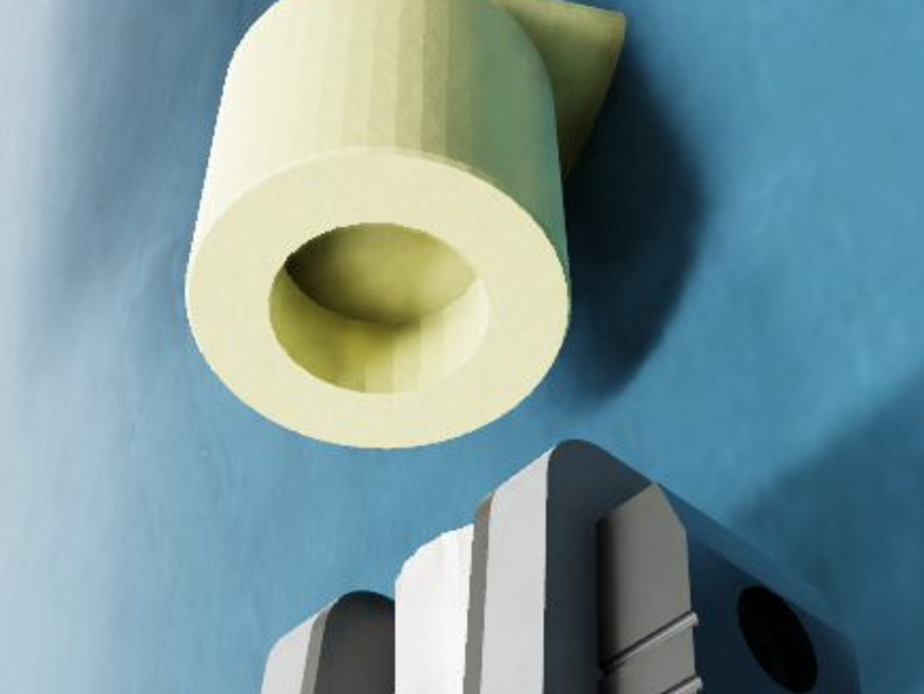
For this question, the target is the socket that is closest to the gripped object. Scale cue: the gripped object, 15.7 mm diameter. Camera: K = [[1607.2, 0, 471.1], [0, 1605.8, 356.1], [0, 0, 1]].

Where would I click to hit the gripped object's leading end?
(509, 586)
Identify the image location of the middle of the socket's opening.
(378, 312)
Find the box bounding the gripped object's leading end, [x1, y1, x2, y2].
[395, 516, 625, 649]
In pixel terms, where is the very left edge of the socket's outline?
(267, 311)
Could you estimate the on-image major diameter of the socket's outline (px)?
222 px
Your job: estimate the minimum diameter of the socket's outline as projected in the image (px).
171 px
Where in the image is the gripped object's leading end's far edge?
(505, 649)
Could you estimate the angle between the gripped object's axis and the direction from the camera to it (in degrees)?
55°
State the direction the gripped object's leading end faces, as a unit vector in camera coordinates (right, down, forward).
[-0.03, -0.73, 0.68]
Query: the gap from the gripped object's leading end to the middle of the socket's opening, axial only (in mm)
33.3 mm
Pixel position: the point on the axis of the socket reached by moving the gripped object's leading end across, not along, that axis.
(363, 613)
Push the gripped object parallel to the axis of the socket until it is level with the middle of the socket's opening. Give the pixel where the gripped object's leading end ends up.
(498, 286)
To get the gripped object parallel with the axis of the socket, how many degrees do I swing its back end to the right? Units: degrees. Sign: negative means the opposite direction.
-1
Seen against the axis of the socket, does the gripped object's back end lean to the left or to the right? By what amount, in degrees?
right, 1°
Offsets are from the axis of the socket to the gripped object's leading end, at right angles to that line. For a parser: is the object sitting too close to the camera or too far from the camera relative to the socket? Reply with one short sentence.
It is too close to the camera.
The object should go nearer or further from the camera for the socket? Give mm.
Further, 2.9 mm.
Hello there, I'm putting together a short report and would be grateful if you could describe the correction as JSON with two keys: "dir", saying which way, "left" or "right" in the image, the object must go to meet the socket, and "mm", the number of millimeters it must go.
{"dir": "left", "mm": 10.2}
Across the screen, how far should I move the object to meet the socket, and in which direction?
10.2 mm to the left
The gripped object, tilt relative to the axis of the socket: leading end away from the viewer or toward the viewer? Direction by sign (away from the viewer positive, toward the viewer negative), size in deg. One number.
-6
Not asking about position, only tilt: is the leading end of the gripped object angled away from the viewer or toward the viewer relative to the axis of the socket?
toward
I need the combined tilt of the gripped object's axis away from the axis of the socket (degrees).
6°
